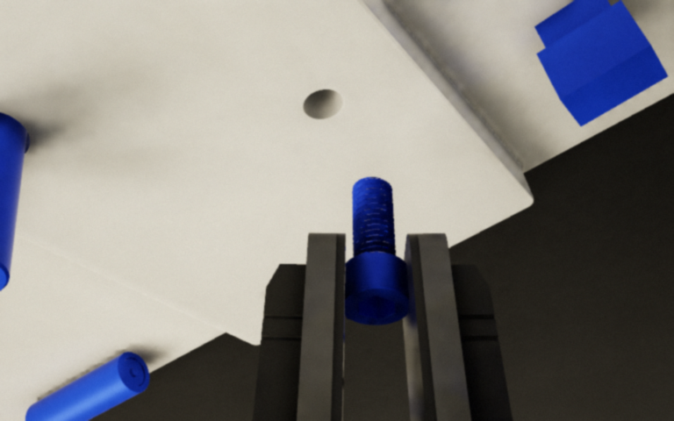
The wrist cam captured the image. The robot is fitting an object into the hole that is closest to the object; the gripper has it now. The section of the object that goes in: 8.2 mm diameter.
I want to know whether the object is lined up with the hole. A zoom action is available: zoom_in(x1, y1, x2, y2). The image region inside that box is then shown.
zoom_in(160, 0, 540, 380)
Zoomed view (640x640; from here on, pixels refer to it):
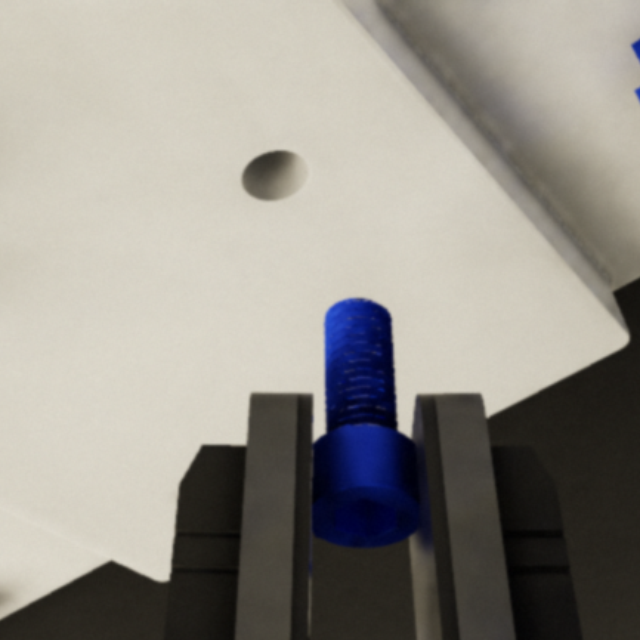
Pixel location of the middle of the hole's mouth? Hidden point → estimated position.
[275, 176]
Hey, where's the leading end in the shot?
[357, 318]
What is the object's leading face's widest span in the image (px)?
67 px
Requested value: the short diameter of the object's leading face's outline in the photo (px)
44 px
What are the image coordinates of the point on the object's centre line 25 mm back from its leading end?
[364, 492]
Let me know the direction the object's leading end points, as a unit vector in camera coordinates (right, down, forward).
[0.00, -0.77, 0.63]
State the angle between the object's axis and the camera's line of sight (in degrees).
49°
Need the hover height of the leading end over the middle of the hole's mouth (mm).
27 mm
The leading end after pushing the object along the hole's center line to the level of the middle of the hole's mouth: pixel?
[318, 166]
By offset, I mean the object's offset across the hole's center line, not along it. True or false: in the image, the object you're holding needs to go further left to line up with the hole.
True
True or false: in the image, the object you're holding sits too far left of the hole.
False
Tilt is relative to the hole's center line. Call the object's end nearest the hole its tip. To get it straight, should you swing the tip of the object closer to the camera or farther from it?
closer
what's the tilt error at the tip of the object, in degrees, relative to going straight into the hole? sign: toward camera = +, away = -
-3°
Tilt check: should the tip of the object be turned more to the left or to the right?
left
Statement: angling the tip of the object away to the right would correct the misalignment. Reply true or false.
false
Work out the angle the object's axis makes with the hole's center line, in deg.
10°
